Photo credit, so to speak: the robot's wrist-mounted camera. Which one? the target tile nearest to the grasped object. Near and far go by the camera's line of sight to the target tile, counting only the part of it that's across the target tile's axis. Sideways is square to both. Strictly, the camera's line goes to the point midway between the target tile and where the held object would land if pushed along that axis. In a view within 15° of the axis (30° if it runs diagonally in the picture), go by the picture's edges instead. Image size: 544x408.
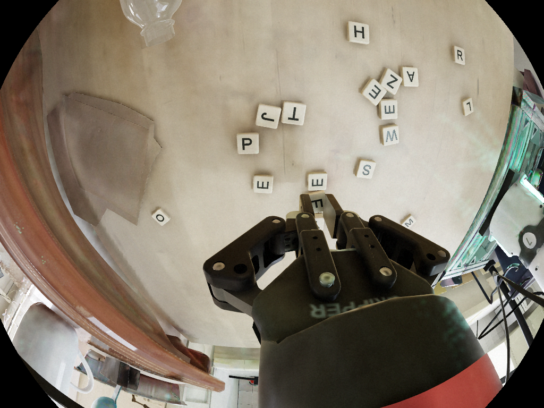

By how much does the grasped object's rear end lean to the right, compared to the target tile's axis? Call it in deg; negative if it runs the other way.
-1
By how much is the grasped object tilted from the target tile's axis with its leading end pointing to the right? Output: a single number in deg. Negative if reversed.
+1
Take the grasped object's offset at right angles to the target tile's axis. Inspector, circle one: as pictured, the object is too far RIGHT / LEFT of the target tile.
Left
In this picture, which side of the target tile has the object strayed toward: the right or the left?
It has strayed toward the left.
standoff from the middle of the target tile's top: 29.3 mm
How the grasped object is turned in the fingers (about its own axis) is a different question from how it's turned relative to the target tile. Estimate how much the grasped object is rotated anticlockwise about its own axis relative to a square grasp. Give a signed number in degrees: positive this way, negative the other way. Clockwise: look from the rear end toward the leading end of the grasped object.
+14
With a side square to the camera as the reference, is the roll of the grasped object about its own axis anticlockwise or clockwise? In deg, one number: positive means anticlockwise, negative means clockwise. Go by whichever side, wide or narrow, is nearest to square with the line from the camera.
-6
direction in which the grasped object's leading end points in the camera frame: [0.03, -0.51, 0.86]
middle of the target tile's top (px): (317, 182)
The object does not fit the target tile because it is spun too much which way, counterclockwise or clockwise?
counterclockwise
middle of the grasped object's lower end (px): (314, 201)
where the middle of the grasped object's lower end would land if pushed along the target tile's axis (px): (309, 184)
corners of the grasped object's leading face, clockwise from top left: (302, 194), (324, 189), (326, 208), (305, 212)
